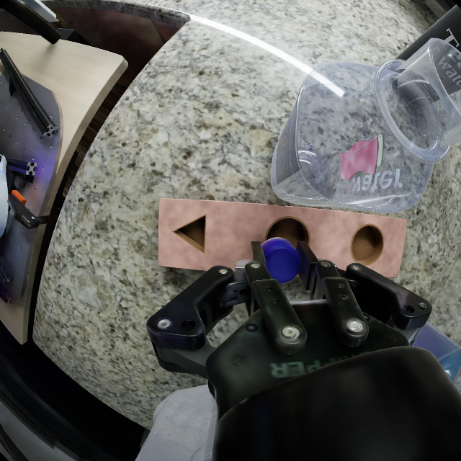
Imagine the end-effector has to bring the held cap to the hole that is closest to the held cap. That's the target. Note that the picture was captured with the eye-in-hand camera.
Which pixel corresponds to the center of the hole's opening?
(288,239)

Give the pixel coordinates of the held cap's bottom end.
(276,255)

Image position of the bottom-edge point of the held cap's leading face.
(274,273)

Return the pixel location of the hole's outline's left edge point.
(266,239)

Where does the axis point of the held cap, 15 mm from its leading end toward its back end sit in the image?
(280,263)

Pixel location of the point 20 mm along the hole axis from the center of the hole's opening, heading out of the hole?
(293,244)

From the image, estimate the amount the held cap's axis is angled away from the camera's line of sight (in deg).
24

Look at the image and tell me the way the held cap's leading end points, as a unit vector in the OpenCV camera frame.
[0.01, -0.25, 0.97]

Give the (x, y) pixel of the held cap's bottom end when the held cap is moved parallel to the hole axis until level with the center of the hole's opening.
(274,253)

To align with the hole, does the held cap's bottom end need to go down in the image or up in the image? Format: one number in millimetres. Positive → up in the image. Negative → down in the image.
11.2

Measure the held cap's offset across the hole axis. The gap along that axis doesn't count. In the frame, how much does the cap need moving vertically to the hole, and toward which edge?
11.2 mm, toward the top edge

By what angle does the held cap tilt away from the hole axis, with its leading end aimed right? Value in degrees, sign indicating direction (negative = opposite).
-3

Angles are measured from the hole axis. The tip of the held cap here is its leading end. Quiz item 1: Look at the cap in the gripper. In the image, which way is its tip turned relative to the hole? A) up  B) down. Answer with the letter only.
A

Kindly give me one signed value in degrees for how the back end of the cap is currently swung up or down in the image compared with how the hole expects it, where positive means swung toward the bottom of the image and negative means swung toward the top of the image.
+7°
